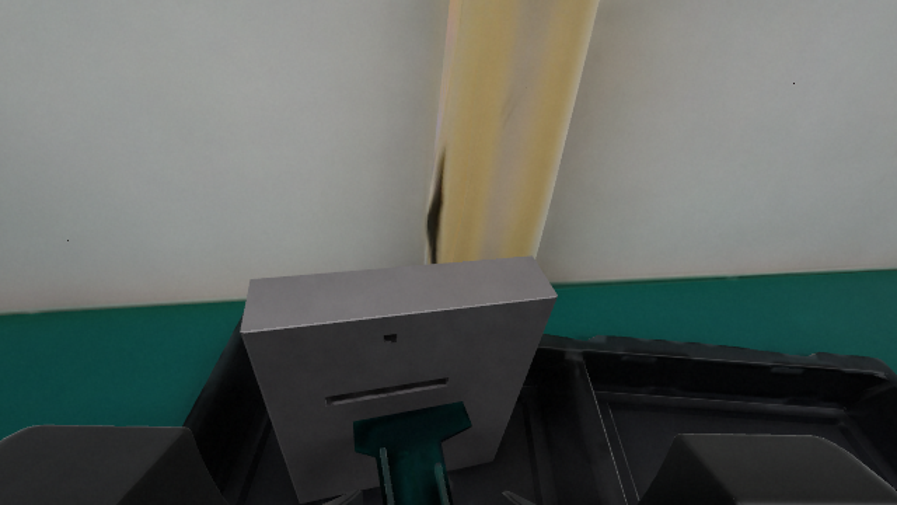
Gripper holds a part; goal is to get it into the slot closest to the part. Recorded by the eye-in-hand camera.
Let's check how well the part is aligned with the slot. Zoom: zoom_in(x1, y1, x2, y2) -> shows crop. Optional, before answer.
zoom_in(300, 245, 560, 505)
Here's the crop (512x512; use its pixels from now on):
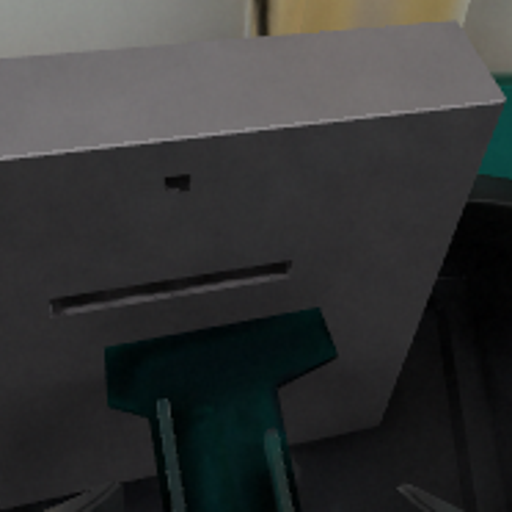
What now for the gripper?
Roll the part 3° clockwise, as seen from its rear end. Move the part 7 mm left and 4 mm closer to the camera. Then guide it straight in.
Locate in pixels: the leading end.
[214, 326]
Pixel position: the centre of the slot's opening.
[175, 288]
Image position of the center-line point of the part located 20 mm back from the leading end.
[232, 419]
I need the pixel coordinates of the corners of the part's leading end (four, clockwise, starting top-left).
[104, 347], [317, 301], [317, 306], [104, 351]
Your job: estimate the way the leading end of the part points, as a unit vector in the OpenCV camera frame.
[-0.25, -0.64, 0.73]
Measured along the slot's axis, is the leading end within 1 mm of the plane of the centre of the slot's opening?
No
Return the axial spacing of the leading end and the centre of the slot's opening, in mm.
8
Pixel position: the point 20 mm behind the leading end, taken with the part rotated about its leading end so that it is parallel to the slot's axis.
[231, 419]
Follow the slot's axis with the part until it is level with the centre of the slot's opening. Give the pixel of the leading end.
[208, 291]
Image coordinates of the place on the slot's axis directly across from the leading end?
[180, 323]
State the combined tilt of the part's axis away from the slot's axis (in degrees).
1
